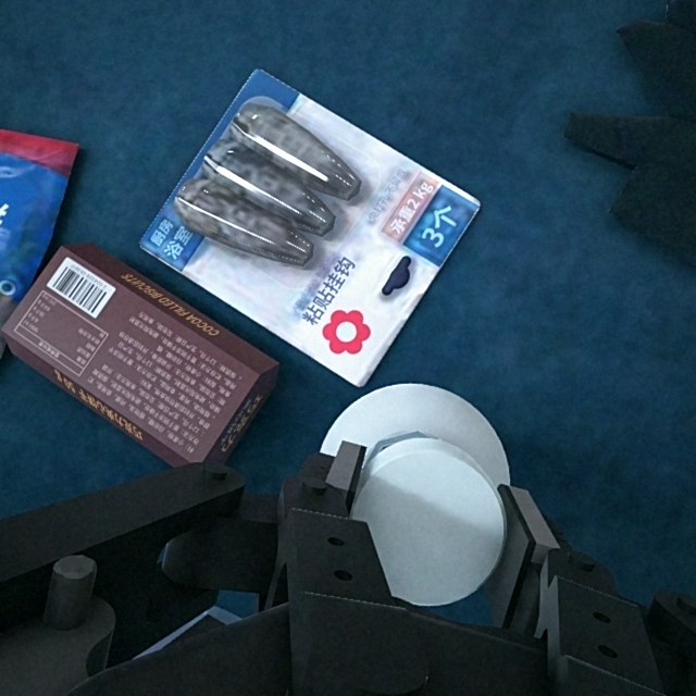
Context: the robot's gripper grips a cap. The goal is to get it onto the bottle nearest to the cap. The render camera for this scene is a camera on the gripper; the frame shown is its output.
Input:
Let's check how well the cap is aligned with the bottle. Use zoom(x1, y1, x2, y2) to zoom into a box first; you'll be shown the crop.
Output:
zoom(280, 340, 590, 650)
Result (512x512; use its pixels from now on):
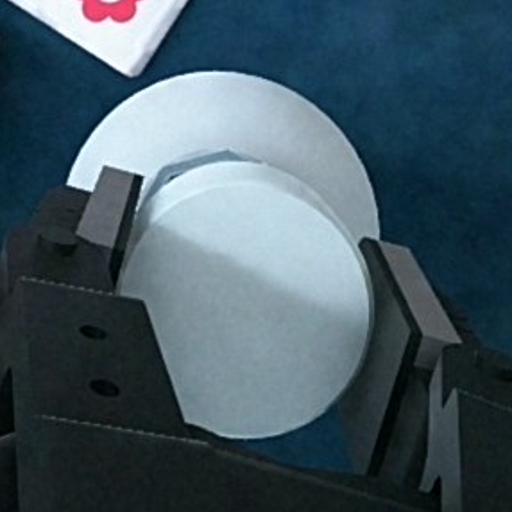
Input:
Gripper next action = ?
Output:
Tilt the cap's rear end 9 degrees toward the top of the picture, pivoting on its leading end. Shift the cap 2.7 mm to the left and 5.3 mm toward the top of the picture. Then slide it straight on.
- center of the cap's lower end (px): (236, 278)
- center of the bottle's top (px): (217, 240)
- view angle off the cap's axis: 13 degrees
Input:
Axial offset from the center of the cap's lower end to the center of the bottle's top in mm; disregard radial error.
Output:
Can't tell exactly from nearly end-on: roughly 8 to 27 mm. A side view would help.
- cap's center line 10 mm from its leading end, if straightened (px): (238, 283)
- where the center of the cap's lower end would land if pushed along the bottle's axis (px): (235, 273)
